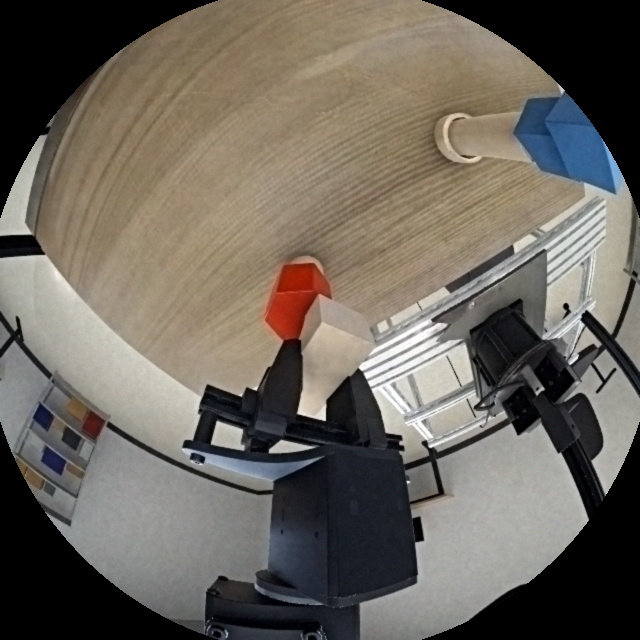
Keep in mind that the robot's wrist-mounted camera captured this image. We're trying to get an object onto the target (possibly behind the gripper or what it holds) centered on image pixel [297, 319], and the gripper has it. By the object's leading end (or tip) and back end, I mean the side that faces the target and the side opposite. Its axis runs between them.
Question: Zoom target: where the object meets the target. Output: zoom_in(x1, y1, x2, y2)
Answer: zoom_in(250, 240, 400, 390)
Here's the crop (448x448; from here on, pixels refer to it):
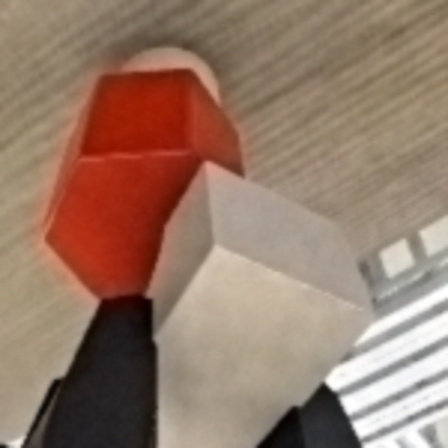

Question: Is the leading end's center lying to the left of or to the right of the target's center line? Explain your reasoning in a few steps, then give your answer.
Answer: Leading end at (194, 313), target at (142, 236)
Gap along the axis ≈ 11.9 mm
Pushed straight on, it lands at (194, 275)
Its miss has a component of 52.9 px to the right
Scale that way ≈ 4.74 px/mm
Offset = 52.9 / 4.74 = 11.2 mm
Answer: right

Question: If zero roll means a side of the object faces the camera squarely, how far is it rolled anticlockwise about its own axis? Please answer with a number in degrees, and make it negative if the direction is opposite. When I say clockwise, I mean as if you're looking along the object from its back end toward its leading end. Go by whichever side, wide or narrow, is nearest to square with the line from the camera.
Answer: -30

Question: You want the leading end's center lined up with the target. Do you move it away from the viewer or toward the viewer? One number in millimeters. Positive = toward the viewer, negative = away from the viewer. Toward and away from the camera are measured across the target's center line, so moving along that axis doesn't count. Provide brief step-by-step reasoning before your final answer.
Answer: Leading end at (194, 313), target at (142, 236)
Gap along the axis ≈ 11.9 mm
Pushed straight on, it lands at (194, 275)
Its miss has a component of 37.4 px away from the viewer
Scale that way ≈ 3.7 px/mm
Offset = 37.4 / 3.7 = 10.1 mm
Answer: 10.1

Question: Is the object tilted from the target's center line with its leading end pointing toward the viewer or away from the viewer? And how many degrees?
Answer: away, 5°

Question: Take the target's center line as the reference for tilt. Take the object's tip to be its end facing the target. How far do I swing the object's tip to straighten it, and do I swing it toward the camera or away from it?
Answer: 5°, toward the camera
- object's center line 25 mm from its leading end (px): (199, 402)
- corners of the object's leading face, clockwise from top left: (204, 158), (341, 223), (187, 428), (69, 388)
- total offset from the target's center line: 15.1 mm
